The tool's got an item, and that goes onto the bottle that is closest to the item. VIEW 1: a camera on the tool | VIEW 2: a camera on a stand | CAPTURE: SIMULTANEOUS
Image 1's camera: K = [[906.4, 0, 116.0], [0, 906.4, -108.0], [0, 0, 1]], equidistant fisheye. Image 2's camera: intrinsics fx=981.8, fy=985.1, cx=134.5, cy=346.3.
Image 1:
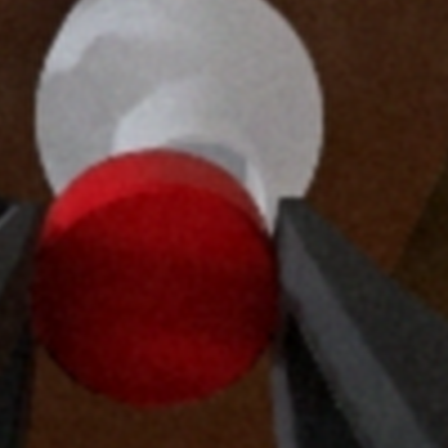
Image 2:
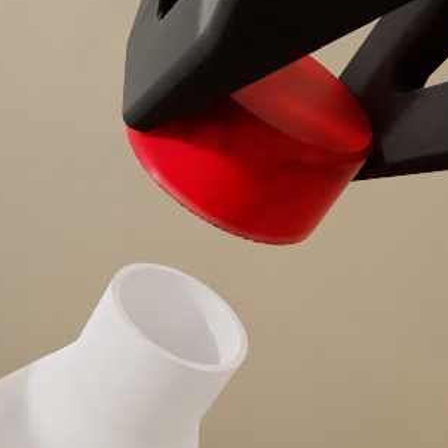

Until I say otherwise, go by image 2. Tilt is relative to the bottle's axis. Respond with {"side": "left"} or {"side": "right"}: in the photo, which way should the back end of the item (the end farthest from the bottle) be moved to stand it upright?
{"side": "left"}
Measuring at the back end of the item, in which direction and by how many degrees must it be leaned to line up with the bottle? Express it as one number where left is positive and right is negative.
+2°
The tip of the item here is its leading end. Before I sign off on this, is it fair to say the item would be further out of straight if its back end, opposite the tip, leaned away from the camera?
No
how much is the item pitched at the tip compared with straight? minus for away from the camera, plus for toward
-3°
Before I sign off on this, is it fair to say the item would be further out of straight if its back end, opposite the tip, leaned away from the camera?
No
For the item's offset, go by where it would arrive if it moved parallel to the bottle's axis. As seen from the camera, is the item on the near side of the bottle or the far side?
near
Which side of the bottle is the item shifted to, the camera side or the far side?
The camera side, 4.1 mm.
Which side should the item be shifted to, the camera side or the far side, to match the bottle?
The far side, 4.1 mm.
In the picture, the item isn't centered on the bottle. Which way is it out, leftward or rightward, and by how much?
Leftward, 6.2 mm
